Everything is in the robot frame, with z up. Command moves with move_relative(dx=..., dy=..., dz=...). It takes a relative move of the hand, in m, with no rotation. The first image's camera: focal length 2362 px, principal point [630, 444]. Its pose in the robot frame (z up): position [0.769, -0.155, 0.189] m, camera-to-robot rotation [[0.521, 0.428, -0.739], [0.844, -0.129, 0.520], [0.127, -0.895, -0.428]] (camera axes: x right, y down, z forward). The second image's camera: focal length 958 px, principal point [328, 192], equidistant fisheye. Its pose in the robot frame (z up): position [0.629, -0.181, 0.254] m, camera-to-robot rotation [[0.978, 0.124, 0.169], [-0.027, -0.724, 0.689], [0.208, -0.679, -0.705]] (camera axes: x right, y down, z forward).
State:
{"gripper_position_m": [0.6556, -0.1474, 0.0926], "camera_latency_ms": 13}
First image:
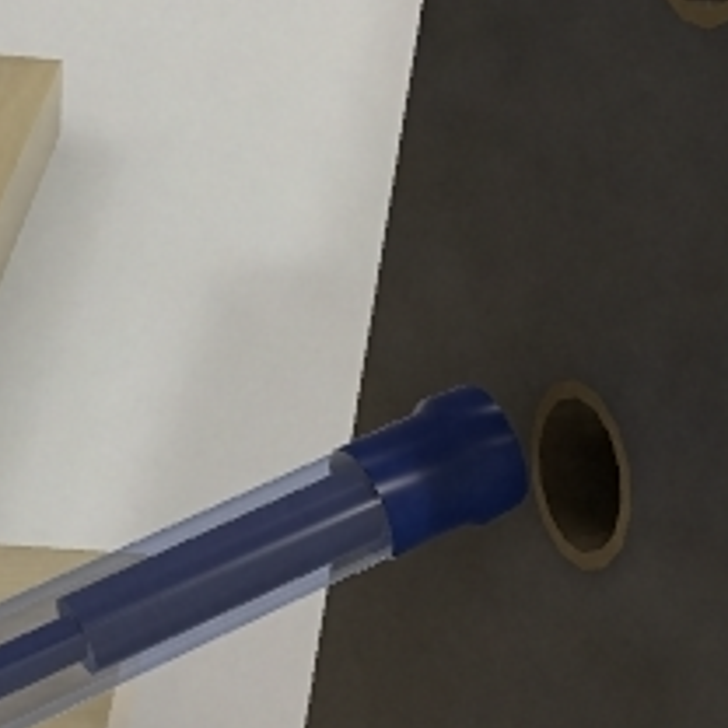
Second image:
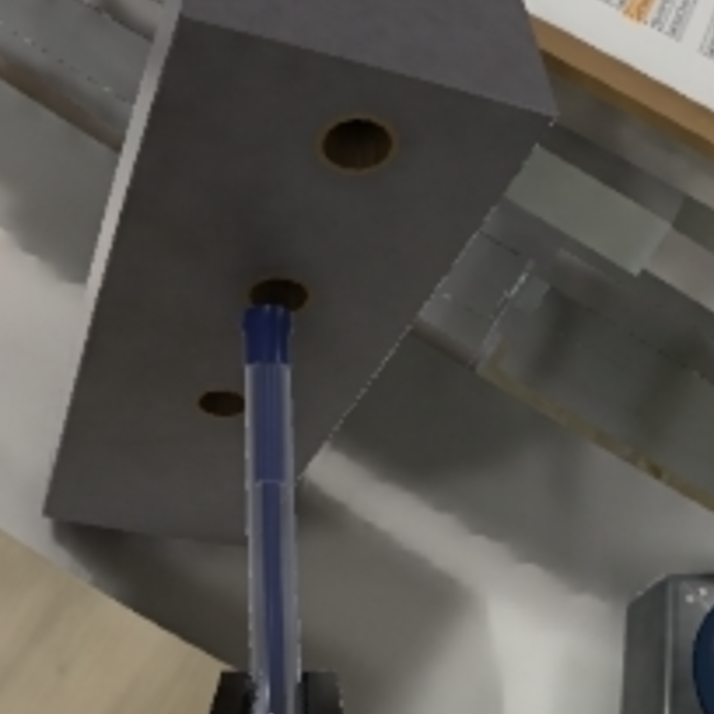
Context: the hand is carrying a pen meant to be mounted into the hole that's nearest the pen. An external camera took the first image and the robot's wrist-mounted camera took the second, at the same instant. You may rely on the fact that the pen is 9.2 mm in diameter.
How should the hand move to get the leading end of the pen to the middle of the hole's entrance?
move_relative(dx=0.0024, dy=0.0057, dz=-0.0020)
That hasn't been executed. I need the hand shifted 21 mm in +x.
move_relative(dx=0.0210, dy=0.0000, dz=0.0000)
